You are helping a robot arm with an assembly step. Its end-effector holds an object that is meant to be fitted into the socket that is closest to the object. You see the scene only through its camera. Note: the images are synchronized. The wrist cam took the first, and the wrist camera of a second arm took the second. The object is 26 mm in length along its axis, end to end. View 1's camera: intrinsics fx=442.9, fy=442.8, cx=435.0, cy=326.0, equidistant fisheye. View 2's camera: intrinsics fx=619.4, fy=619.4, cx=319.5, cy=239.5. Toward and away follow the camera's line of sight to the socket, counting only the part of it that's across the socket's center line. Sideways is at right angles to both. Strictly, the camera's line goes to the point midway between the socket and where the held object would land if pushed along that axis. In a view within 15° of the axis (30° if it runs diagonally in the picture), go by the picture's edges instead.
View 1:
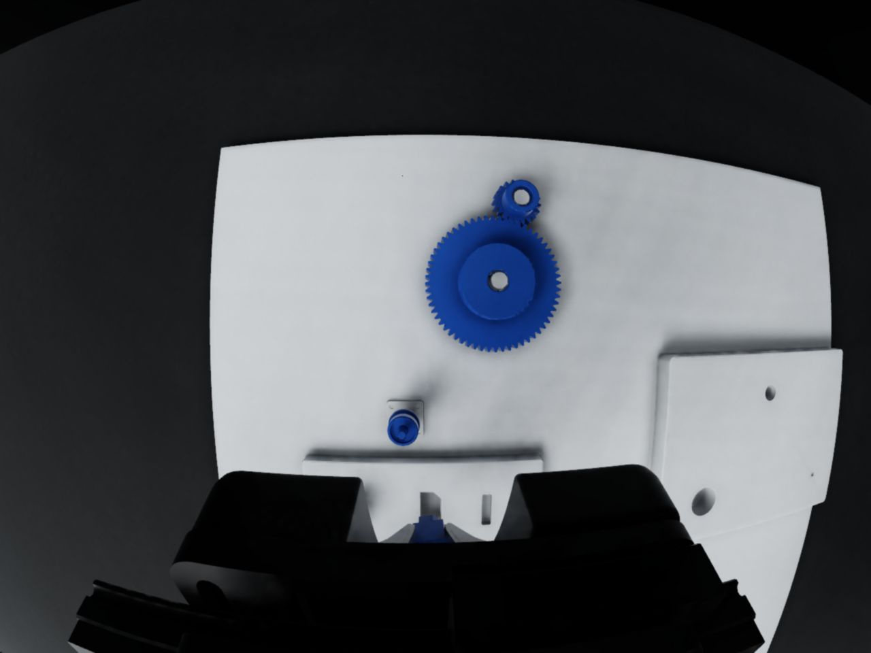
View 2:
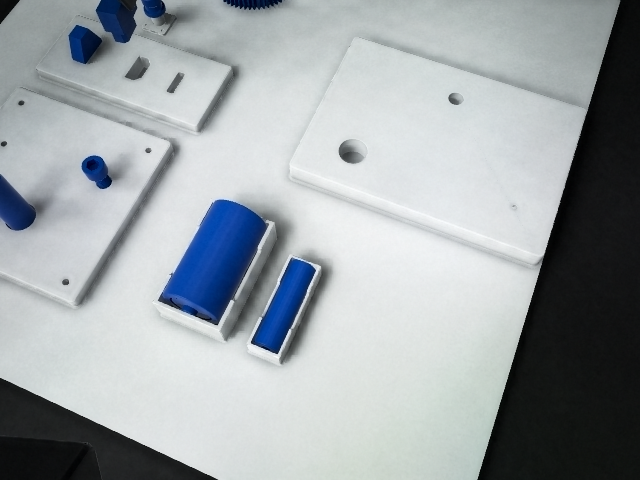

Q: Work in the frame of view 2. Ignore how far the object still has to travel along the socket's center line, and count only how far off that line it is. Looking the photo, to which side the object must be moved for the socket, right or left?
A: Left

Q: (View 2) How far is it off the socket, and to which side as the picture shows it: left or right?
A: 1.6 mm to the right

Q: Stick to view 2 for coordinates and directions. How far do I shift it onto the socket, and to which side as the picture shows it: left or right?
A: 1.6 mm to the left

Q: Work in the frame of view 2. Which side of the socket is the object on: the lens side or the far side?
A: the far side
